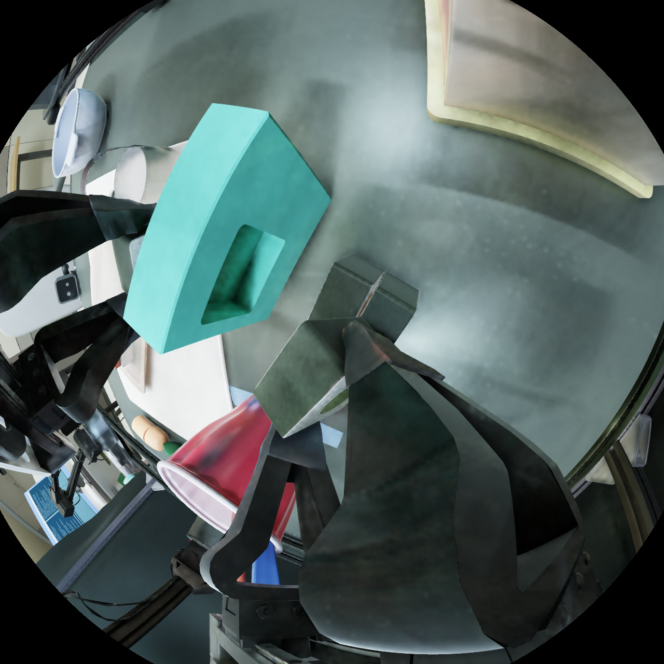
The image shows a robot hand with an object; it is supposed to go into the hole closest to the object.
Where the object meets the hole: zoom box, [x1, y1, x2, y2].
[100, 130, 400, 430]
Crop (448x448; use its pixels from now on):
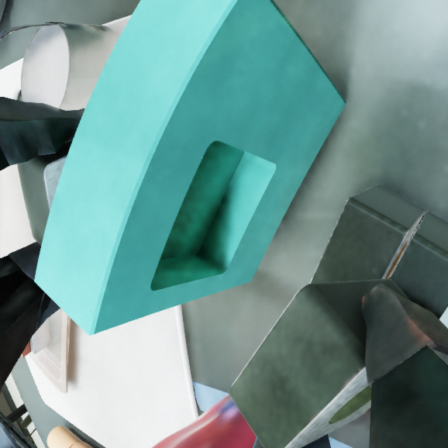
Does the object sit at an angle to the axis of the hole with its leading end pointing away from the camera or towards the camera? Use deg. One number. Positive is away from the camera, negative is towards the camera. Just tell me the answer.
17
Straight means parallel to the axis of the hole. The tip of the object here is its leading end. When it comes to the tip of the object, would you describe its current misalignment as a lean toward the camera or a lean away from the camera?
Away
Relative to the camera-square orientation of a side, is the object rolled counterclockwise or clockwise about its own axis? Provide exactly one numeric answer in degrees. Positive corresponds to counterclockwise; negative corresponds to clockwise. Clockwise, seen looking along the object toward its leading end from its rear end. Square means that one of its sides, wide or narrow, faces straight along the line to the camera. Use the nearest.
36
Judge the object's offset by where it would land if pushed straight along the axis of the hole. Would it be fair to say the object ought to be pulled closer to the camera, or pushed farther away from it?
pushed
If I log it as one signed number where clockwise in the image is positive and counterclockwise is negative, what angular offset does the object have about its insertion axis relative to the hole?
-9°
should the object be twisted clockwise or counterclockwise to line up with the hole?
clockwise
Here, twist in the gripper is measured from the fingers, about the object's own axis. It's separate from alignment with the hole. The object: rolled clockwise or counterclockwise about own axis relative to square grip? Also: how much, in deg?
1° clockwise
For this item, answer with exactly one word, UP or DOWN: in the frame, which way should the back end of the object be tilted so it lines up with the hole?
UP
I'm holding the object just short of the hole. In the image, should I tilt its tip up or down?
Down
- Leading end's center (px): (311, 330)
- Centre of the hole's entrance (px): (219, 219)
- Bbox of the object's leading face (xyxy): [222, 276, 392, 389]
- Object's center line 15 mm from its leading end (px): (347, 378)
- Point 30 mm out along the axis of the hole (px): (310, 274)
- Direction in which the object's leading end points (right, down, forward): [-0.60, -0.72, 0.36]
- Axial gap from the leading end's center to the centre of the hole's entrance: 37.8 mm
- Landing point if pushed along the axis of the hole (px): (194, 255)
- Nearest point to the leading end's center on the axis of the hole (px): (336, 290)
